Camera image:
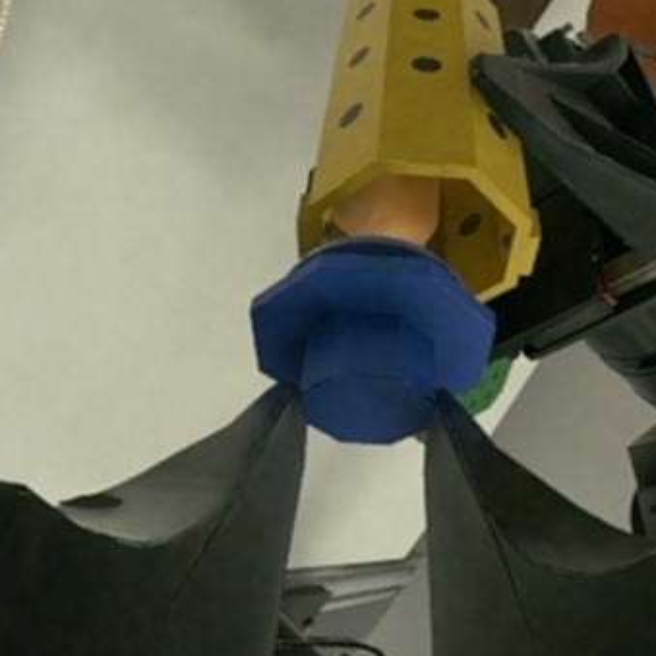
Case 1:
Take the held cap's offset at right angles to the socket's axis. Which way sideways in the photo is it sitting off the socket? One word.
left
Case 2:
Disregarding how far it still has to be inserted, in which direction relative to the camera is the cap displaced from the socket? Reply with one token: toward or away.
away
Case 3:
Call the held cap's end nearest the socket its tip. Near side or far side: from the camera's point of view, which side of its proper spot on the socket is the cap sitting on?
Far side
